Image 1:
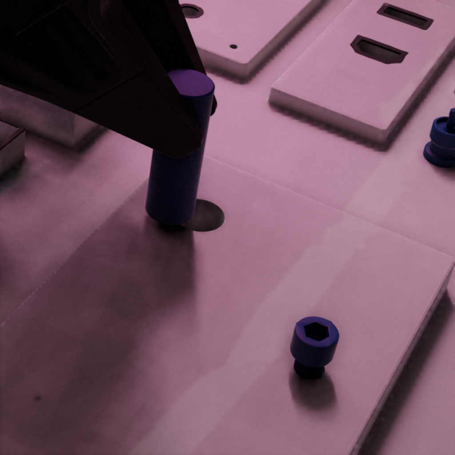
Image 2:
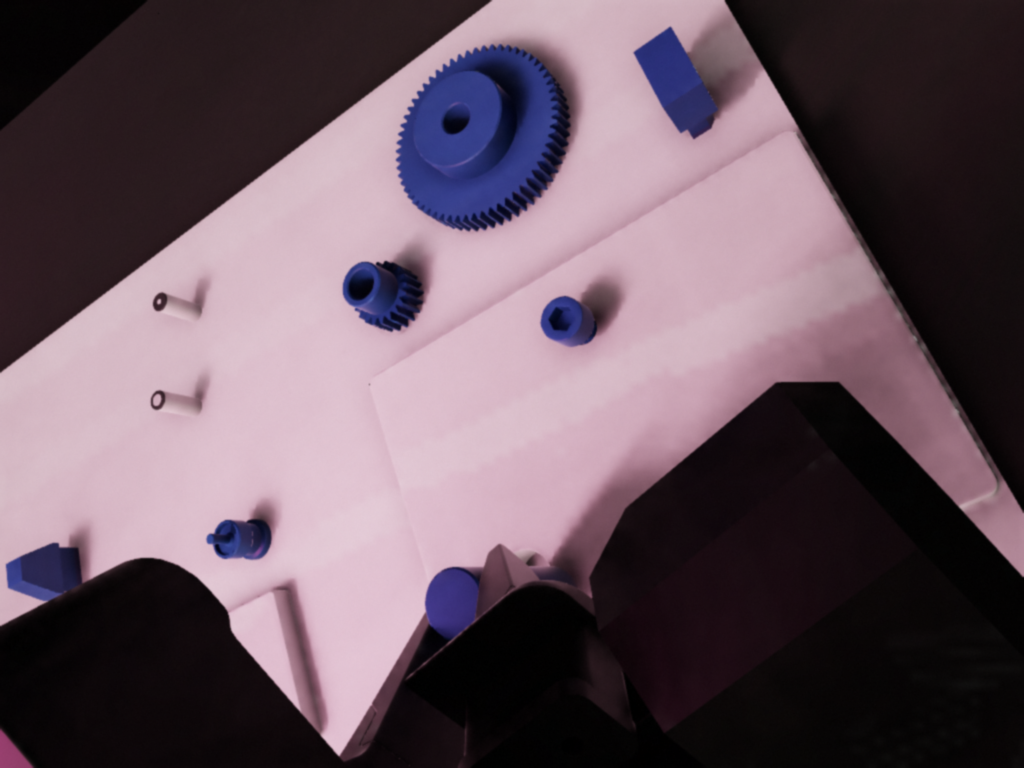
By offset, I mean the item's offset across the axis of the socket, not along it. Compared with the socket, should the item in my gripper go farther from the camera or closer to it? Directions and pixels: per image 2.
It should go farther from the camera.

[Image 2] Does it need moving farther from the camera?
Yes.

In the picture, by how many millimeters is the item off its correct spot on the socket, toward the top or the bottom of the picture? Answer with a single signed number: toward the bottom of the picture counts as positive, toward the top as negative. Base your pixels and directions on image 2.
+4.8 mm

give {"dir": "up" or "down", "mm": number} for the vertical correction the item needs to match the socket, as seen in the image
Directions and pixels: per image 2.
{"dir": "up", "mm": 4.8}

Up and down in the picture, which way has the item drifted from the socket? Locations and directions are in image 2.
Down
